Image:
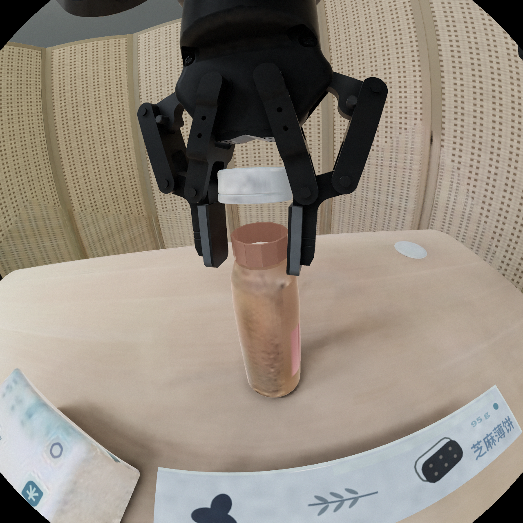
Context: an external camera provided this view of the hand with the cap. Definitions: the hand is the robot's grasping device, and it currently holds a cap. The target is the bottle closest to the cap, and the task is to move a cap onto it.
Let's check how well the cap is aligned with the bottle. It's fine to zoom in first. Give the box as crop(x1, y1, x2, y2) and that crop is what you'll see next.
crop(170, 150, 320, 300)
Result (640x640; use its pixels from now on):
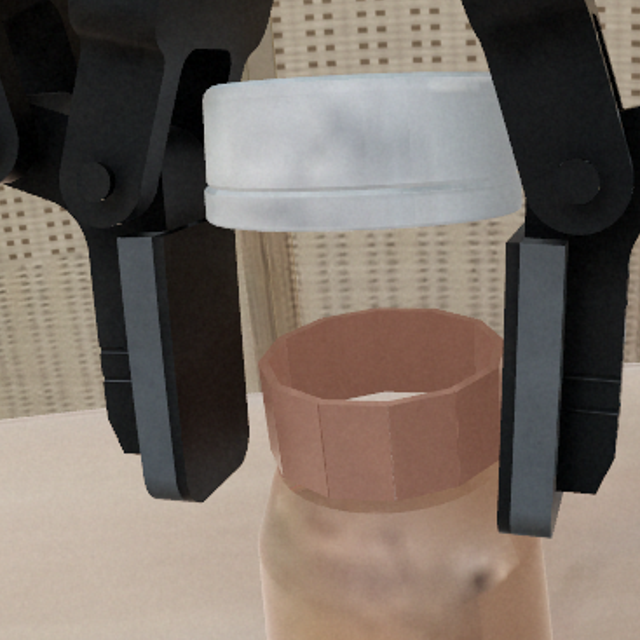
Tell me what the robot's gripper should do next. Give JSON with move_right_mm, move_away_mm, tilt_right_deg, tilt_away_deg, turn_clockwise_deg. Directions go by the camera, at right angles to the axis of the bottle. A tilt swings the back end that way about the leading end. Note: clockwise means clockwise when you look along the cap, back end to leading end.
{"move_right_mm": 1.0, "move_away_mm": 3.0, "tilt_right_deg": -2, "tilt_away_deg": -8, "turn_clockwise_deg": 0}
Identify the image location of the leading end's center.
(364, 209)
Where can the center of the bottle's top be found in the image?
(381, 350)
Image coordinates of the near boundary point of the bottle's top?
(386, 405)
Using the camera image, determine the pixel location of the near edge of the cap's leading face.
(366, 231)
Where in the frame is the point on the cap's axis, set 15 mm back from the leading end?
(359, 94)
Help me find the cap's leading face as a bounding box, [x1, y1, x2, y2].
[208, 192, 521, 232]
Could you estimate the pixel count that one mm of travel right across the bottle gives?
7.1
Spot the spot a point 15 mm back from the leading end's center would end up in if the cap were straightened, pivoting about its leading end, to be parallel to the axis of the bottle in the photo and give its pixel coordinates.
(356, 96)
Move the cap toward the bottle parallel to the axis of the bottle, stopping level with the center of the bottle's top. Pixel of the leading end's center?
(375, 359)
